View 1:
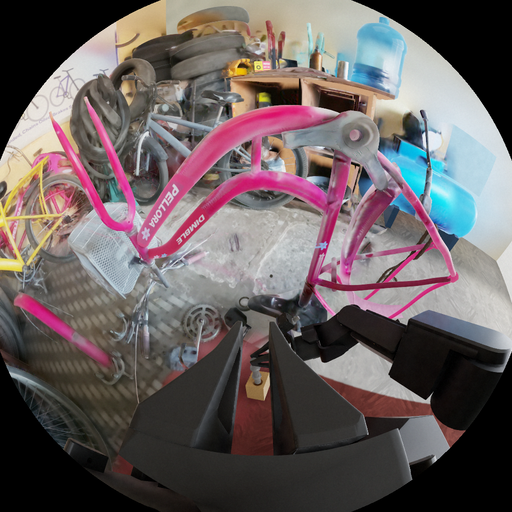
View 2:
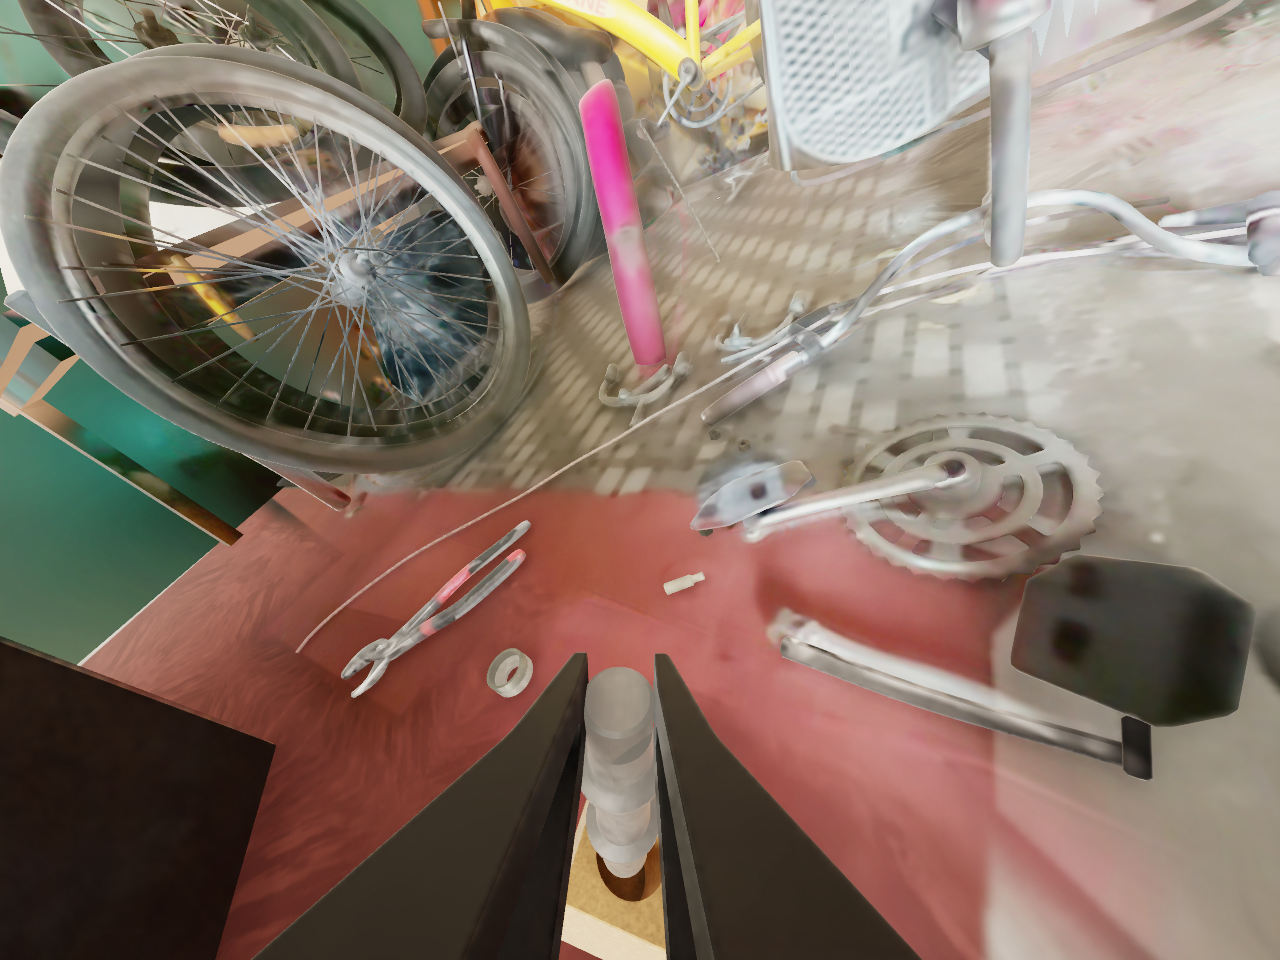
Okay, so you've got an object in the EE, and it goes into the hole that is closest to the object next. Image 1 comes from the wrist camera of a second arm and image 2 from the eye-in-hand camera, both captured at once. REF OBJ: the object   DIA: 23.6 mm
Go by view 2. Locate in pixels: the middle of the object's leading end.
[624, 849]

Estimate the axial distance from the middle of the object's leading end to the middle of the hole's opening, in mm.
5.7 mm

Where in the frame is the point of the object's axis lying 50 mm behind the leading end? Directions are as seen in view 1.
[256, 372]

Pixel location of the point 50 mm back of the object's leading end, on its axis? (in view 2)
[622, 794]

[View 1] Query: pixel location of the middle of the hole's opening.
[257, 382]

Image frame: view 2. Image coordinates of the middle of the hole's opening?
[632, 851]

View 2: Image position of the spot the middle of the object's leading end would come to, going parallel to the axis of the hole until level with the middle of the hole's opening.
[621, 853]

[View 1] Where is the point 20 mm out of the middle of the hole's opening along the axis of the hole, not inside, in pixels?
[257, 377]

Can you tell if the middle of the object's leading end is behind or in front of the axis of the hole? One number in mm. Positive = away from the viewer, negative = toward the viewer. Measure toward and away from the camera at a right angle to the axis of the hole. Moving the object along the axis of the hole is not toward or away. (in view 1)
-4.0

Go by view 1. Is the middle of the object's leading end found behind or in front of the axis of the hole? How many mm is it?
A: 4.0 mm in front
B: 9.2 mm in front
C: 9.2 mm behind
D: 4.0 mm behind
A

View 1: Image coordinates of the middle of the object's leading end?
[257, 381]

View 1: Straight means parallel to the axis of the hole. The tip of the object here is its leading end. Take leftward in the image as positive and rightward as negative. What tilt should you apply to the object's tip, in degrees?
2°

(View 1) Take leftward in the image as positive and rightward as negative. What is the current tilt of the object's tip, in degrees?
-2°

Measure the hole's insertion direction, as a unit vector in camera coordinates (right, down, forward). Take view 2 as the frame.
[-0.23, 0.77, 0.59]

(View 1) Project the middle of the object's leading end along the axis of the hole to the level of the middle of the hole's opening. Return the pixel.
[257, 383]

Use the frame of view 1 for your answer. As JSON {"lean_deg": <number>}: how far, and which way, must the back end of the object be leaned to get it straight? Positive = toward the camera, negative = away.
{"lean_deg": -13}

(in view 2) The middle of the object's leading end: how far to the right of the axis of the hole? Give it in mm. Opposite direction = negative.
-4.0

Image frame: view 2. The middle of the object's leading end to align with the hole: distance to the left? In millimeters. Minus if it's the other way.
-4.0
